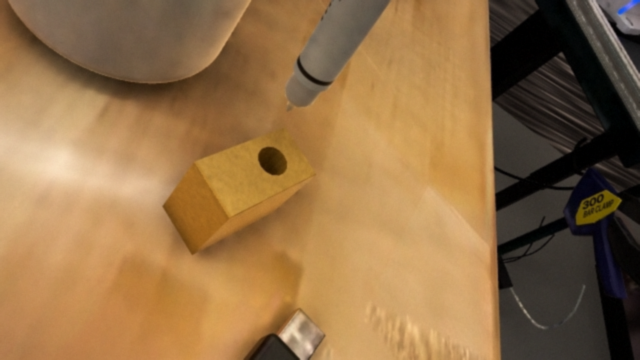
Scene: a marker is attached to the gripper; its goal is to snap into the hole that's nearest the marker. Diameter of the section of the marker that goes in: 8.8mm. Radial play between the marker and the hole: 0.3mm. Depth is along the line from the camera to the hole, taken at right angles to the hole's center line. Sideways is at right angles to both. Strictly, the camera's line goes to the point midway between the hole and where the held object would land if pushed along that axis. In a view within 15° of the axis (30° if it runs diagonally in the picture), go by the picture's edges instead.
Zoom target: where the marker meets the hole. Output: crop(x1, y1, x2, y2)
crop(200, 0, 410, 210)
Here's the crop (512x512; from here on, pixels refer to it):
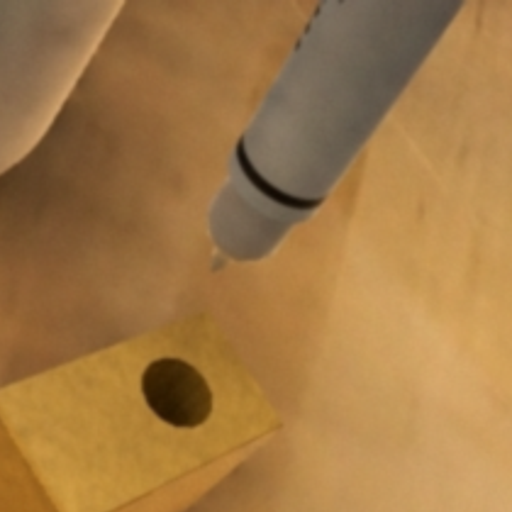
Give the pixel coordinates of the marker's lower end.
[213, 269]
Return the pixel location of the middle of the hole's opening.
[177, 392]
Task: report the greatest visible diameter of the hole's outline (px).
80 px
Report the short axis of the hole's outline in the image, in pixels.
60 px
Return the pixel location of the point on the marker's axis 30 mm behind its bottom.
[346, 73]
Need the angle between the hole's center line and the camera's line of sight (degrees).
41°
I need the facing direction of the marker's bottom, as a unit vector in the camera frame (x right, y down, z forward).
[-0.46, 0.50, 0.74]
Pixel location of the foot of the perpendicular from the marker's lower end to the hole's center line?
[235, 332]
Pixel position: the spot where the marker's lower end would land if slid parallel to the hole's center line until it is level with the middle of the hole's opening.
[158, 332]
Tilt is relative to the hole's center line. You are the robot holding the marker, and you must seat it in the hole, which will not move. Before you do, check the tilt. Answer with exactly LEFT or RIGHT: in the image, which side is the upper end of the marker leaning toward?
LEFT
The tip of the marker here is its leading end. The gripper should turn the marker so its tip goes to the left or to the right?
So the tip goes to the left.
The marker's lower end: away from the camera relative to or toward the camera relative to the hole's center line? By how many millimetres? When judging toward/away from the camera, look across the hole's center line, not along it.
away, 5 mm
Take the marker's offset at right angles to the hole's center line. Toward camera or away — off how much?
5 mm away from the camera.
